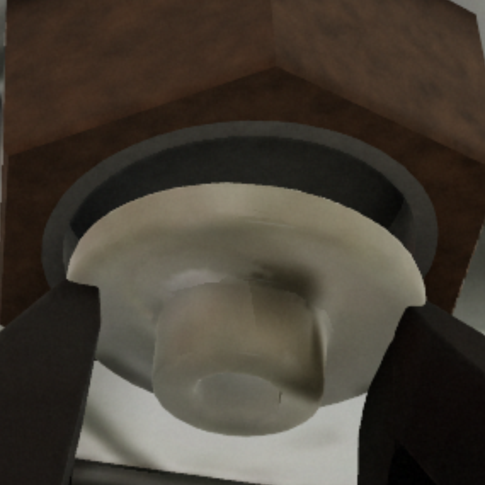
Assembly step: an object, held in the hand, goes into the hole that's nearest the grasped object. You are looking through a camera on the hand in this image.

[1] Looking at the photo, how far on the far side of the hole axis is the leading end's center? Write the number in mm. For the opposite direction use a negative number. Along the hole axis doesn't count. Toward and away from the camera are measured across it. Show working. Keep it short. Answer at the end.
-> Leading end at [245, 283], hole at [239, 252]
Gap along the axis ≈ 6.8 mm
Pushed straight in, it lands at [240, 219]
Its miss has a component of 32.0 px nearer to the camera
Scale that way ≈ 7.05 px/mm
Offset = 32.0 / 7.05 = 4.5 mm
Final answer: -4.5
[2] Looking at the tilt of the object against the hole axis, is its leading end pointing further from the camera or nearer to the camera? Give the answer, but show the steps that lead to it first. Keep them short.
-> Leading end at [245, 283]
10 mm back along its center line: [237, 384]
If it were straight, that would be at [253, 381]
The difference has a component of 2.8 px further from the camera
At about 6.89 px/mm, that's 2.8 / 6.89 = 0.4 mm
Its rear end leans asin(0.4 / 10) = 2° that way, so its leading end points nearer to the camera
Final answer: nearer
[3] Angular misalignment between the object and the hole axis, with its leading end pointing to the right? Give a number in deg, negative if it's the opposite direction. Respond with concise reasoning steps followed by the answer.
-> Leading end at [245, 283]
10 mm back along its center line: [237, 384]
If it were straight, that would be at [253, 381]
The difference has a component of 16.1 px to the left
At about 12.35 px/mm, that's 16.1 / 12.35 = 1.3 mm
Its rear end leans asin(1.3 / 10) = 7° that way, so its leading end points to the right
Final answer: 7
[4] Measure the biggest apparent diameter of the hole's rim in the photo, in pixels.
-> 353 px
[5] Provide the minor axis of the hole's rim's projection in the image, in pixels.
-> 215 px
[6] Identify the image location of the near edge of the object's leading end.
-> [236, 174]
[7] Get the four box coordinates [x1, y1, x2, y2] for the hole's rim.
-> [63, 136, 416, 352]
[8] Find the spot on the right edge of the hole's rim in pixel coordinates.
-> [416, 238]
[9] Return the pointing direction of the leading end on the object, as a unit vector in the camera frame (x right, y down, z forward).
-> [0.11, -0.80, 0.59]
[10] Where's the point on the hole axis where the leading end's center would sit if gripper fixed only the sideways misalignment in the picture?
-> [243, 314]
